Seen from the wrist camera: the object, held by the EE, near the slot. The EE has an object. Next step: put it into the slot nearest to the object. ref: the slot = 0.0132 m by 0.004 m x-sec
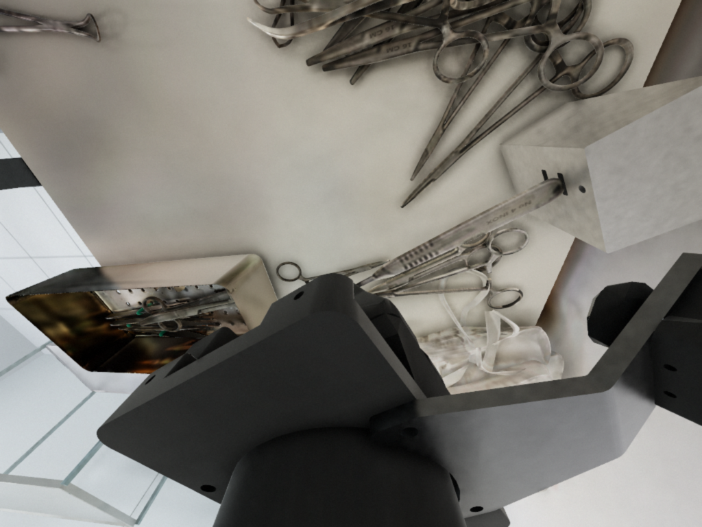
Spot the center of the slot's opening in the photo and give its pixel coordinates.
(562, 184)
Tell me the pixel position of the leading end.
(562, 184)
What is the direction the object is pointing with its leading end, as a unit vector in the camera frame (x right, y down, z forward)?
[0.85, -0.45, -0.29]
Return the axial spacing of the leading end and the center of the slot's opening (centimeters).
0.12
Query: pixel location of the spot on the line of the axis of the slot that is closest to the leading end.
(559, 185)
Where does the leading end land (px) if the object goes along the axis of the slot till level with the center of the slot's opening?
(564, 183)
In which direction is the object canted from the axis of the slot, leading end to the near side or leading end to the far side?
Far side
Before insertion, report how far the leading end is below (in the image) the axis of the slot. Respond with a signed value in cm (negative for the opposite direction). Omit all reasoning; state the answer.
-0.01
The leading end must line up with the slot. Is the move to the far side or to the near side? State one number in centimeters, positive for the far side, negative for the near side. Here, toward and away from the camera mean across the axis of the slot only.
0.23
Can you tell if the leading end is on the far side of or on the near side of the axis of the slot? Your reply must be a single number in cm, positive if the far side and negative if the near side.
-0.23
